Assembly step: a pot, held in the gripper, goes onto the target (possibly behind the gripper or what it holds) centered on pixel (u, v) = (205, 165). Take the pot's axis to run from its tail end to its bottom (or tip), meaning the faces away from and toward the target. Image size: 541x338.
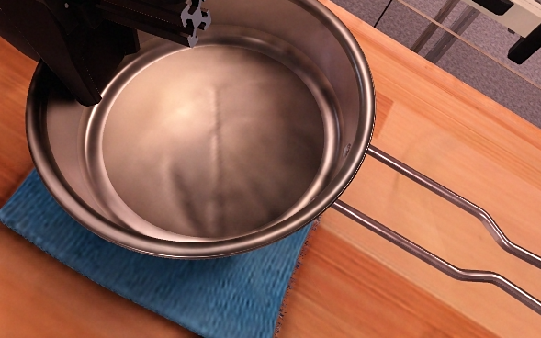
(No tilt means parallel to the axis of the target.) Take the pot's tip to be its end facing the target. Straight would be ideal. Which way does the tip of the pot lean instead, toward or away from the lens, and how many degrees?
Away from the lens, 5°
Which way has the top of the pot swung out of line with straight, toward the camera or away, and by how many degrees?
Toward the camera, 5°
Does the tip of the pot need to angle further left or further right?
Further left
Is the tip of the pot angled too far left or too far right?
Too far right
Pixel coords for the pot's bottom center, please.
(216, 131)
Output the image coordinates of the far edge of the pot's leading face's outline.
(236, 39)
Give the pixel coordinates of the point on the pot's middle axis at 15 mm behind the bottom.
(212, 108)
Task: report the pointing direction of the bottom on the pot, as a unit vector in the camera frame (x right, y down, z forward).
[-0.07, 0.44, 0.89]
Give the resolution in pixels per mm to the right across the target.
2.5
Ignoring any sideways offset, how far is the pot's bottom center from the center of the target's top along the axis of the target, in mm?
27 mm
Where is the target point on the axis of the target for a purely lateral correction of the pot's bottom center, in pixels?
(213, 130)
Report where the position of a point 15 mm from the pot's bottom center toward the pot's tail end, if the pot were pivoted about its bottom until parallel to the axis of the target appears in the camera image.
(222, 107)
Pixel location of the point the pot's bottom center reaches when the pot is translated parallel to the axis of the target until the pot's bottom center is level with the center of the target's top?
(208, 166)
